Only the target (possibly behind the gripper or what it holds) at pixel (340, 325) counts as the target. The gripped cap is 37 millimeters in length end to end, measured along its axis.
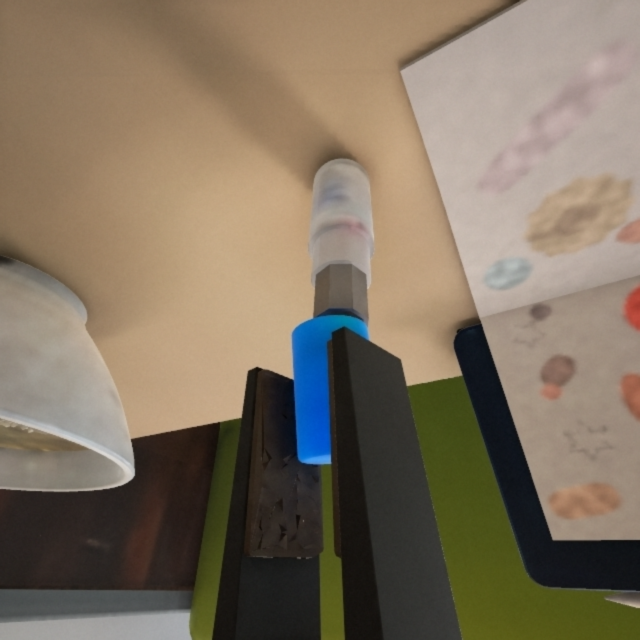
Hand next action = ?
Tilt the gripped cap's tail end 7° left and 9° closer to the camera, pivoting on its leading end. Shift the gripped cap 3.6 mm right. Then push it straight on.

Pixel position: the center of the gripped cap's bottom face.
[329, 333]

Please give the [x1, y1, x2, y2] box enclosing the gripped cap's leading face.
[291, 314, 367, 348]

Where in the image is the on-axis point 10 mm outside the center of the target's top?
[340, 351]

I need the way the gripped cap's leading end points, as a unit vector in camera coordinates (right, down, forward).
[-0.08, -0.88, 0.47]

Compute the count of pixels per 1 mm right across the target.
3.1

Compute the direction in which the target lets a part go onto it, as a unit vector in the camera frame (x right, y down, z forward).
[0.04, -0.80, 0.59]

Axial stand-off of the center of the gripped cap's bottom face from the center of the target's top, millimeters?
4.2 mm

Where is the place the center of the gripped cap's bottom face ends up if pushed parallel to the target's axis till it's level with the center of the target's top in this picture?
[329, 322]
